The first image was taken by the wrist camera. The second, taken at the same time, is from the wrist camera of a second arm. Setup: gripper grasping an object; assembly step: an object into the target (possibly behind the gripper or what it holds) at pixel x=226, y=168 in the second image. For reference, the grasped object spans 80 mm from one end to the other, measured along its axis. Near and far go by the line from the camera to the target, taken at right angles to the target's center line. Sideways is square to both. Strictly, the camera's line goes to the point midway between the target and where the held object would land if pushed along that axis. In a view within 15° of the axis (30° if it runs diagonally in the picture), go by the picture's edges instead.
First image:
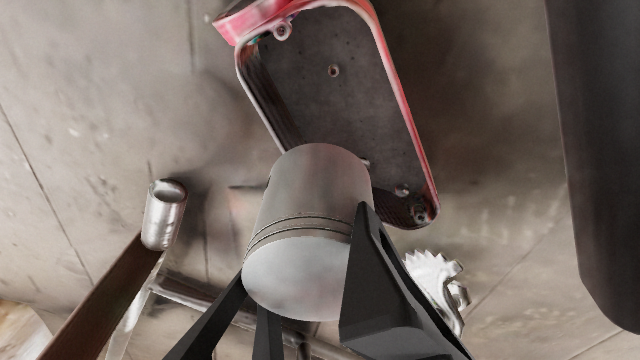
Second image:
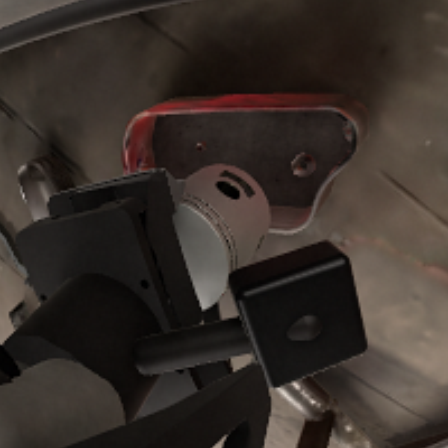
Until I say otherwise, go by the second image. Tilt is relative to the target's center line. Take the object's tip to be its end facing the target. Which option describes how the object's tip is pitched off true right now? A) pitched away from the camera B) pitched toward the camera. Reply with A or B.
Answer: A
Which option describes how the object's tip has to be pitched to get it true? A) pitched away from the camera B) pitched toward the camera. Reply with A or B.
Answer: B
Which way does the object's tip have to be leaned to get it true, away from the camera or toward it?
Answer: Toward
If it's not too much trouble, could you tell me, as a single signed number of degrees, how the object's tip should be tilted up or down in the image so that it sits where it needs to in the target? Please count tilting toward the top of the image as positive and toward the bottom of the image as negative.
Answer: +1.9°
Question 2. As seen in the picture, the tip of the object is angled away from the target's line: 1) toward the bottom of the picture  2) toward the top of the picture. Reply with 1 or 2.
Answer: 1
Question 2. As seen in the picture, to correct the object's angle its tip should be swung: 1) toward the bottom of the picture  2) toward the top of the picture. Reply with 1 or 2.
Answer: 2
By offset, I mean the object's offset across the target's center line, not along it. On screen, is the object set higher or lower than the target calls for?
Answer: lower
